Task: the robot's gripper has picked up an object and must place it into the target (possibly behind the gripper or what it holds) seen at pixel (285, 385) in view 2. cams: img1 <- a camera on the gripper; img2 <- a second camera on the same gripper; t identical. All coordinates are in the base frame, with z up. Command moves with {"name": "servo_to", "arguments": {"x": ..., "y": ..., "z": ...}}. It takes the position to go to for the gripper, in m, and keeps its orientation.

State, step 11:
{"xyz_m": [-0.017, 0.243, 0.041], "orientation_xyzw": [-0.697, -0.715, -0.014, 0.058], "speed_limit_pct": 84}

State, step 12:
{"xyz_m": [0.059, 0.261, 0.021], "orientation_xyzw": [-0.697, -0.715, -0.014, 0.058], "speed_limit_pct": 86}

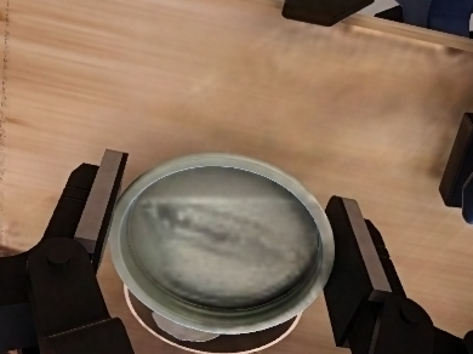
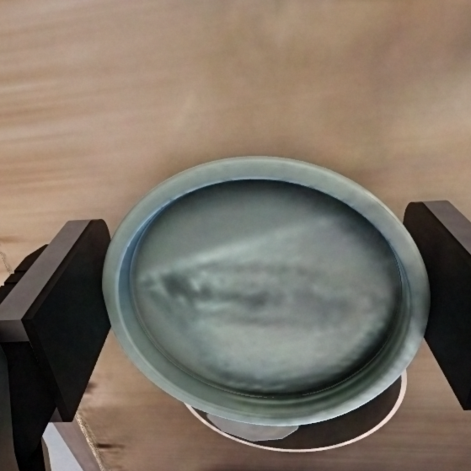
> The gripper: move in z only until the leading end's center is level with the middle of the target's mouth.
{"name": "servo_to", "arguments": {"x": 0.059, "y": 0.261, "z": 0.018}}
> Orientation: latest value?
[-0.697, -0.715, -0.014, 0.058]
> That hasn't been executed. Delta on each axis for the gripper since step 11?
[0.076, 0.018, -0.020]
